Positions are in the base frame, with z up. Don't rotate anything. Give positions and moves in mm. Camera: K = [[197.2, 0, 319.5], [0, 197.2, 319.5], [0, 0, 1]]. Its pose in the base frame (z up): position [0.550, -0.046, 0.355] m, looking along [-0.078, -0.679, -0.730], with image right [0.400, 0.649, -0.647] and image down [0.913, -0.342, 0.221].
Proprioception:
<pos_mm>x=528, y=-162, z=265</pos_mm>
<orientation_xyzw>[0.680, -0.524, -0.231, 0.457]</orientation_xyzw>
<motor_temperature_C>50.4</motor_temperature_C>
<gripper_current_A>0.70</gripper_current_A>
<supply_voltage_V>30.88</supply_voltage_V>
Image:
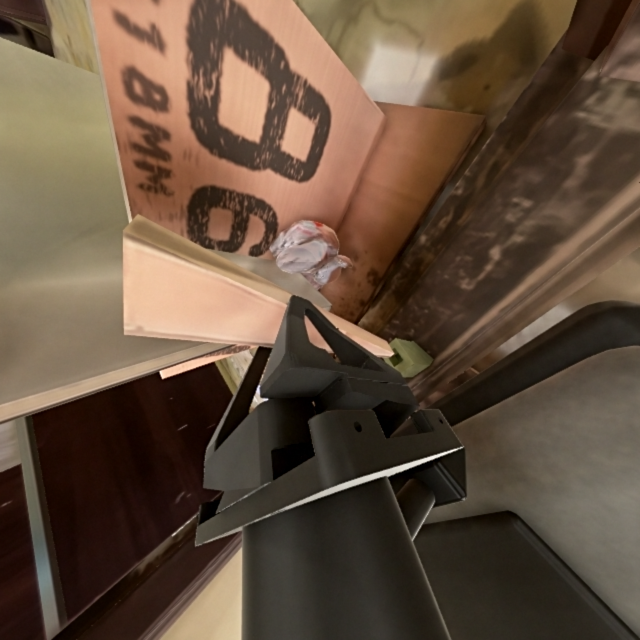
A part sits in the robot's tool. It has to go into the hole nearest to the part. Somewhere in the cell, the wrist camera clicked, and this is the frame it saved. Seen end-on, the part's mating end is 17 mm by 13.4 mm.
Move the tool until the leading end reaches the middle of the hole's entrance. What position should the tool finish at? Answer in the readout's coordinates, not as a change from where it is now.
x=542, y=-165, z=252
